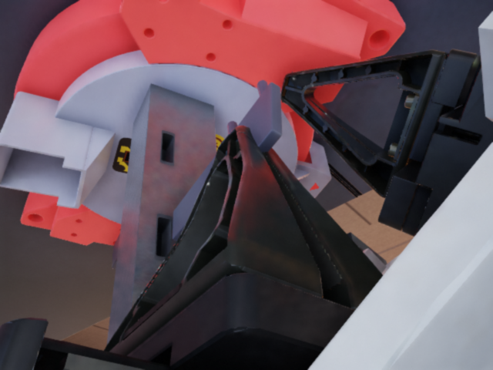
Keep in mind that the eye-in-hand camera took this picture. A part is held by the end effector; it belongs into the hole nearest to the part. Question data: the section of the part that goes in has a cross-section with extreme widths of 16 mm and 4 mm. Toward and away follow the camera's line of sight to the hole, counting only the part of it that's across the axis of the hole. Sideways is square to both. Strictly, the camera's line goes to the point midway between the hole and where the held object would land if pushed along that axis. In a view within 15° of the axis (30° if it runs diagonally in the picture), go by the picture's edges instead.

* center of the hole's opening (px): (163, 236)
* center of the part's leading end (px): (176, 227)
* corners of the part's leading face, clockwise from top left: (172, 211), (181, 214), (180, 244), (171, 240)
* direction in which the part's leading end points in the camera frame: [-0.56, 0.65, 0.51]
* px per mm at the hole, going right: 2.6
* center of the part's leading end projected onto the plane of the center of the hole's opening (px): (172, 233)
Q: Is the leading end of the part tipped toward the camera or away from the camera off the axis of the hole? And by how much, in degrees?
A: toward, 10 deg
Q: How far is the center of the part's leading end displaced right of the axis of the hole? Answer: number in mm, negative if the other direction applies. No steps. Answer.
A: 1.9
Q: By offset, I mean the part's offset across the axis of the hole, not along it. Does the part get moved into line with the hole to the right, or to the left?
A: left
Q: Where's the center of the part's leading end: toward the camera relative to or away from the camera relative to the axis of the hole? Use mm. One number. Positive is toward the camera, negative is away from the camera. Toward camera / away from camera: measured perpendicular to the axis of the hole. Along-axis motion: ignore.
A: -3.5
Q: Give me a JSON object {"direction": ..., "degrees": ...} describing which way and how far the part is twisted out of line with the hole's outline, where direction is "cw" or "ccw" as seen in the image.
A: {"direction": "cw", "degrees": 4}
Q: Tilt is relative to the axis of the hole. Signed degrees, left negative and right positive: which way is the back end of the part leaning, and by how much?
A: +3°
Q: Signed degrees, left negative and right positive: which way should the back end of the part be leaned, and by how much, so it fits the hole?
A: -3°
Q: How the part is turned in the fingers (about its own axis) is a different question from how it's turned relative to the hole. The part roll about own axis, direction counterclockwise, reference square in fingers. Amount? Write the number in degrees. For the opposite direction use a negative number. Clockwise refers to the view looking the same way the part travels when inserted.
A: 1
